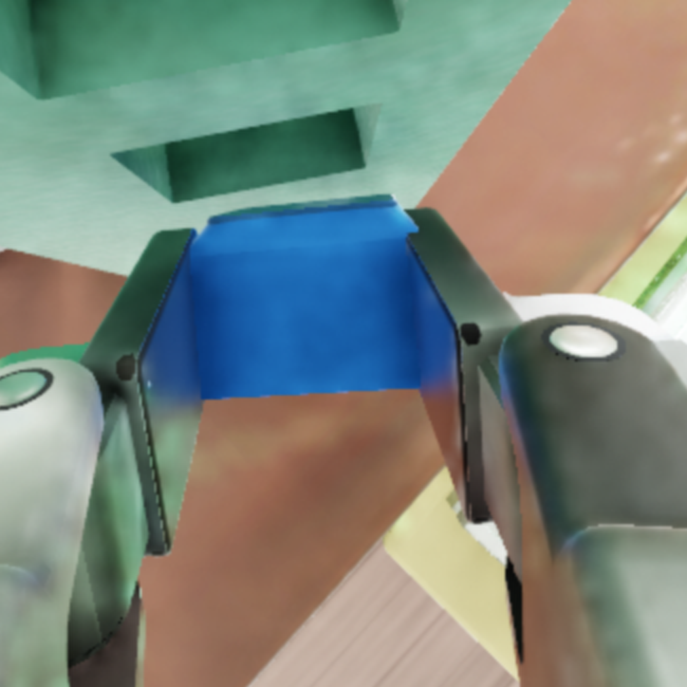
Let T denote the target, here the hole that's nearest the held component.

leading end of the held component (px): (308, 204)
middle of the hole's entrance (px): (258, 162)
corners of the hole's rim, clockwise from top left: (107, 153), (382, 102), (366, 168), (173, 203)
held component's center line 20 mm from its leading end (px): (321, 334)
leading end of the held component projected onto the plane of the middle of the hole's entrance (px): (298, 151)
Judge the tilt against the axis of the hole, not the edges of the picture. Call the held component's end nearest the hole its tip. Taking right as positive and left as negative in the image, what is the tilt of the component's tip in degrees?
4°
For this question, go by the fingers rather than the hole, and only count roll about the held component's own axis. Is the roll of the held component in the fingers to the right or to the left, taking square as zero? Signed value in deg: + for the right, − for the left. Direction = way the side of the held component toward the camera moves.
-6
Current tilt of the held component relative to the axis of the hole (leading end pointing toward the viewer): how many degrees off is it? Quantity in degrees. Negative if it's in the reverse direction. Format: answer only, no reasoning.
+13
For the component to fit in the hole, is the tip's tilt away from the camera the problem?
No
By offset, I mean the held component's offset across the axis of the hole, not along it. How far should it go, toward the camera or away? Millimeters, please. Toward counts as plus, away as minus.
-2.0 mm
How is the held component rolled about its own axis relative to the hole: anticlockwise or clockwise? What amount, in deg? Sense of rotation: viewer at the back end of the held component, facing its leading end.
anticlockwise, 6 deg
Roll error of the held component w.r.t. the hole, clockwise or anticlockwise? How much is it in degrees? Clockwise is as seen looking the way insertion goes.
anticlockwise, 6 deg
